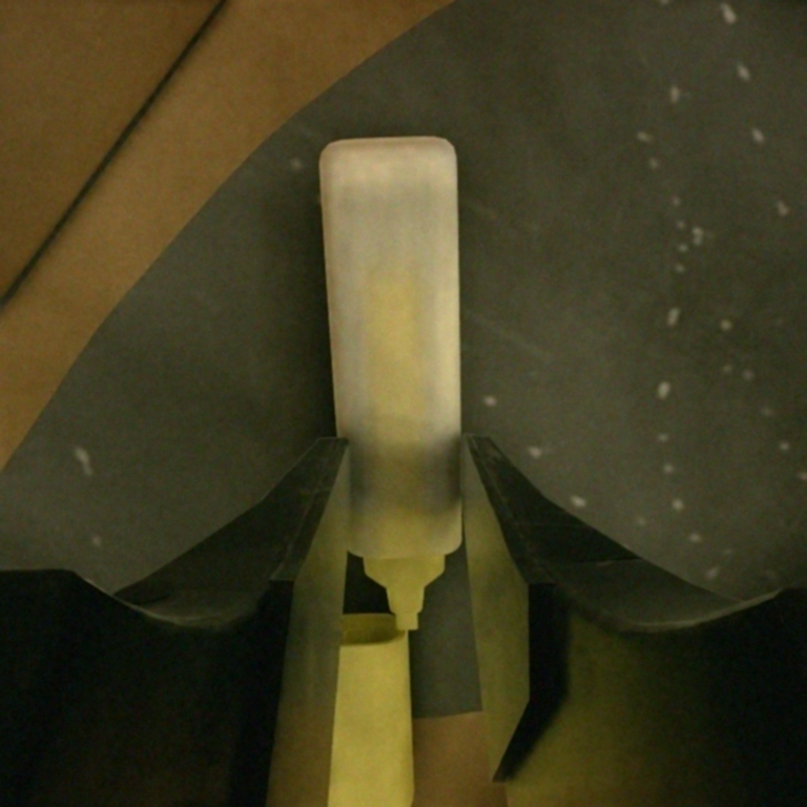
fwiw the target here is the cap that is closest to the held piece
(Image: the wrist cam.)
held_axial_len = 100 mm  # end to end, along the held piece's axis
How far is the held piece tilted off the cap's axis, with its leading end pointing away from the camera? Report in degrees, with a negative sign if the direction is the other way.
13

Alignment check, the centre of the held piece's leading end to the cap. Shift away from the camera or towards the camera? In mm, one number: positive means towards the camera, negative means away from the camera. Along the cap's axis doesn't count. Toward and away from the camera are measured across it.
-3.7

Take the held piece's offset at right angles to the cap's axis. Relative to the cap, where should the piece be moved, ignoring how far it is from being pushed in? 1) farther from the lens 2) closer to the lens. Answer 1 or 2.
1
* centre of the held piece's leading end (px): (407, 628)
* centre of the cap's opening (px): (353, 629)
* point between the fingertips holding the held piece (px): (399, 430)
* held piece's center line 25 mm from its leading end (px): (403, 528)
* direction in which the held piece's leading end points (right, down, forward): [0.03, 0.92, 0.39]
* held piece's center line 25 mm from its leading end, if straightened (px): (401, 516)
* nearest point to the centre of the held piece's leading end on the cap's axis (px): (352, 624)
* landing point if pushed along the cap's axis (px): (407, 633)
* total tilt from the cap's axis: 13°
